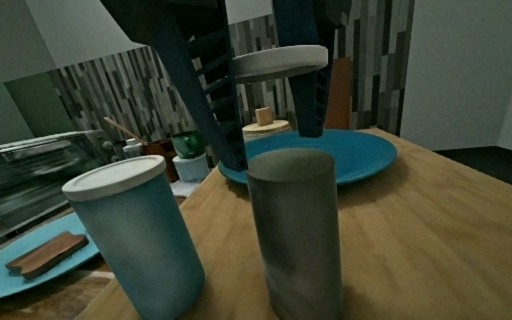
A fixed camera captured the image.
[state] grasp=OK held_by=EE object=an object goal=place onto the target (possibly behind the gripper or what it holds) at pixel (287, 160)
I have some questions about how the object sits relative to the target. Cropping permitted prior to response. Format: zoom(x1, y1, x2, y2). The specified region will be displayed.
zoom(180, 40, 380, 240)
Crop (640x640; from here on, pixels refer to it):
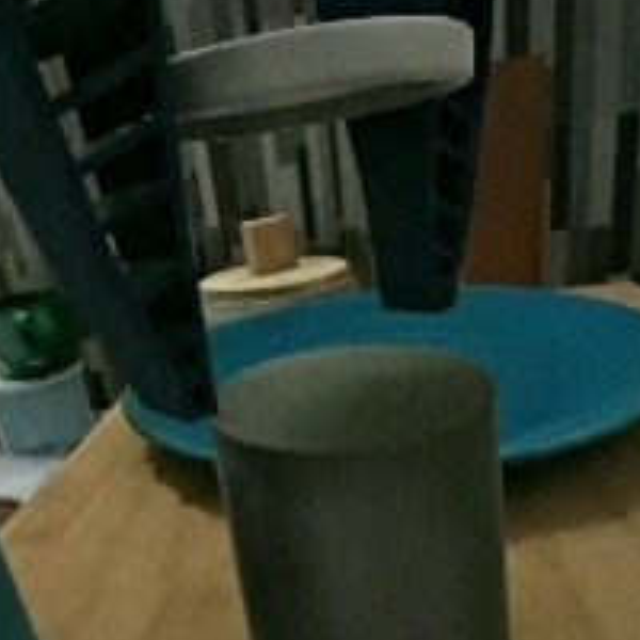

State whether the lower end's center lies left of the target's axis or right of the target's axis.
Left

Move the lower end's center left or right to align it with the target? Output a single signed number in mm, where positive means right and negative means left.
3

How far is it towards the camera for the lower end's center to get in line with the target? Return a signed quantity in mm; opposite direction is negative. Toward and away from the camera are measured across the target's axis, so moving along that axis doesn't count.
2
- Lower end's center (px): (288, 117)
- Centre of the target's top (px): (344, 386)
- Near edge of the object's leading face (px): (280, 95)
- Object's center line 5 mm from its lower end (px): (283, 71)
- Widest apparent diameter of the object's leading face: 360 px
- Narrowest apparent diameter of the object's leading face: 36 px
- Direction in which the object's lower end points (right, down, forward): [0.15, 0.94, 0.32]
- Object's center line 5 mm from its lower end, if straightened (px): (283, 71)
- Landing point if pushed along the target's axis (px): (320, 385)
